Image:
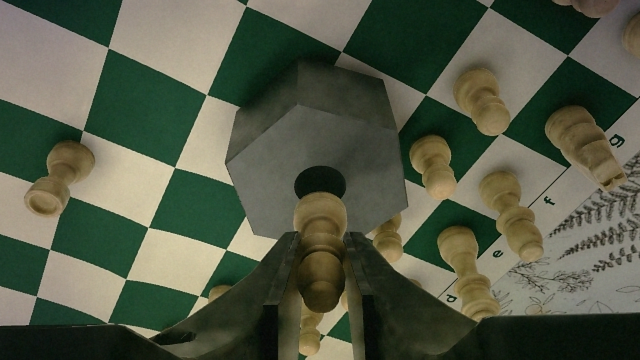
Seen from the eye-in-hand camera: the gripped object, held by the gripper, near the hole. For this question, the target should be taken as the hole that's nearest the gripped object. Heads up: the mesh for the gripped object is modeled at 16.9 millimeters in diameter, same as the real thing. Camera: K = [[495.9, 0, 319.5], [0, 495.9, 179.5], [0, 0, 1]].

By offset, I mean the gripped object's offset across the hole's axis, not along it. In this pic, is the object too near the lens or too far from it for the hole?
Too far
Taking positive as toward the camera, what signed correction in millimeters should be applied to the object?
+2 mm
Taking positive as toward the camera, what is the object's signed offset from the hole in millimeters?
-2 mm
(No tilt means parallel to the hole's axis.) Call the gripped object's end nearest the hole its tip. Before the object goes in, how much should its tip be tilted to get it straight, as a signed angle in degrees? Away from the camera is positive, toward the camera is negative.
-10°
